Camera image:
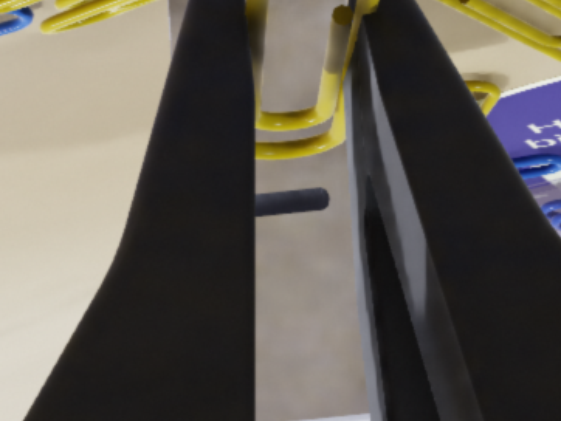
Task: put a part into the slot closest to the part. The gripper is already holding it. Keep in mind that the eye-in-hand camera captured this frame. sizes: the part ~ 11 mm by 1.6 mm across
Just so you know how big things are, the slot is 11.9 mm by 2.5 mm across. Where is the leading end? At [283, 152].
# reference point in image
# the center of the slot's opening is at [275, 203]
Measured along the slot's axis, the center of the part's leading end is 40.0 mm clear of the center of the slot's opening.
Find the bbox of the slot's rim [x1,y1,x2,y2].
[221, 187, 329, 219]
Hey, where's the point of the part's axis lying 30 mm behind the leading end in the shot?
[295, 48]
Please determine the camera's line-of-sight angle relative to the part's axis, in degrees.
15 deg
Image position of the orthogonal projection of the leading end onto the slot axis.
[251, 100]
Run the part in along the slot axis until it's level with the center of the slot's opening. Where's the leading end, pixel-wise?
[302, 246]
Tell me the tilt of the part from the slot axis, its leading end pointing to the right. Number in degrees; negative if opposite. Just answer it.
-5
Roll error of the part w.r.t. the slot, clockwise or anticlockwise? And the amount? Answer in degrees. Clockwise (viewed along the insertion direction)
0 deg
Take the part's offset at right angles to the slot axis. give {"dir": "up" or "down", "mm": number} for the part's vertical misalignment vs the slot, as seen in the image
{"dir": "down", "mm": 5}
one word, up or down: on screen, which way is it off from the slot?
down
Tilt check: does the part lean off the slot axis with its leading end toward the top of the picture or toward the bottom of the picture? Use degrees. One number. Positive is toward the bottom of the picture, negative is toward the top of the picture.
0
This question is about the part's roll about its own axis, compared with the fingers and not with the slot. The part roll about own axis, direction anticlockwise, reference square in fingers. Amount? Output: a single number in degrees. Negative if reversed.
2
